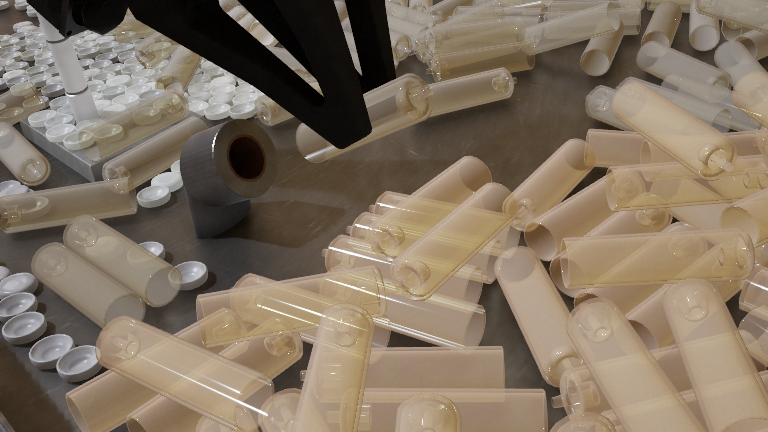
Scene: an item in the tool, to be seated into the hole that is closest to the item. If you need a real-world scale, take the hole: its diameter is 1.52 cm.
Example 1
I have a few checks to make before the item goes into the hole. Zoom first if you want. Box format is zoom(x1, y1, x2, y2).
zoom(230, 0, 480, 250)
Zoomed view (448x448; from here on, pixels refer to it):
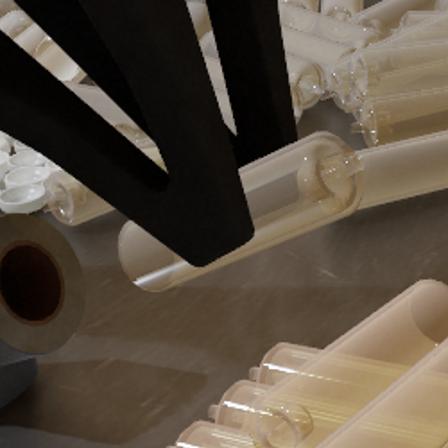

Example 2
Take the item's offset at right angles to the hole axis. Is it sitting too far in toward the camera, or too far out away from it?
Too far out away from it

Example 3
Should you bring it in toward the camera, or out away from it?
In toward the camera

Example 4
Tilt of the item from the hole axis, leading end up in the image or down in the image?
down

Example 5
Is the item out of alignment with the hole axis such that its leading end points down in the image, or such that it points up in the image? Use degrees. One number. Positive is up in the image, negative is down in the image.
-4.1

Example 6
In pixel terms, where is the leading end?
x=147, y=255

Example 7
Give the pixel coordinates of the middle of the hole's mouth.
x=30, y=283

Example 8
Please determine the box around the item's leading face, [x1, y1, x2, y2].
[116, 217, 176, 292]

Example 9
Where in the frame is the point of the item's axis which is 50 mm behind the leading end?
x=341, y=170

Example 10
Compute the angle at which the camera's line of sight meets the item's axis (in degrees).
43.3 degrees

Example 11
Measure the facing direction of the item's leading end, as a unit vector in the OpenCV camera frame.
[-0.69, 0.21, 0.69]

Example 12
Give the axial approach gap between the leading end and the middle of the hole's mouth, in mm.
25.8 mm

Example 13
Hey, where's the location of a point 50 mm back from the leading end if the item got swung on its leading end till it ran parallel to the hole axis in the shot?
x=351, y=189

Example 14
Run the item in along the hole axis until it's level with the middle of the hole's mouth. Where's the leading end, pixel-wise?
x=60, y=282
